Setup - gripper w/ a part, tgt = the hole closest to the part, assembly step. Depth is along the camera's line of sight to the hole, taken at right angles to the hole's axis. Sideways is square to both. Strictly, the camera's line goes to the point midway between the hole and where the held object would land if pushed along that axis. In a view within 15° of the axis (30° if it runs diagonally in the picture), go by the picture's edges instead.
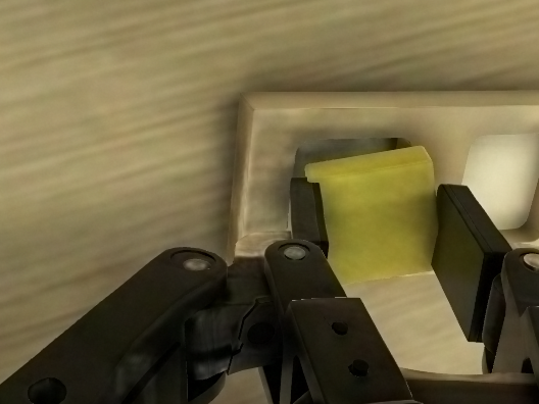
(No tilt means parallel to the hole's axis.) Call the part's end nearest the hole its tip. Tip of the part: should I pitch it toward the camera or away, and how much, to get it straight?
Toward, 12°
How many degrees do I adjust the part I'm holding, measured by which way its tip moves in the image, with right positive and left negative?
-11°
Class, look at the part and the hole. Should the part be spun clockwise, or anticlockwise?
clockwise
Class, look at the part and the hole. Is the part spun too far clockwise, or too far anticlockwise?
anticlockwise
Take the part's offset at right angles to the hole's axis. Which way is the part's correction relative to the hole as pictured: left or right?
Left
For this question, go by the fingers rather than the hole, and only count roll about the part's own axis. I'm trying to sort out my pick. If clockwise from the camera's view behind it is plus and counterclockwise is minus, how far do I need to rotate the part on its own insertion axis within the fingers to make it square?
13°
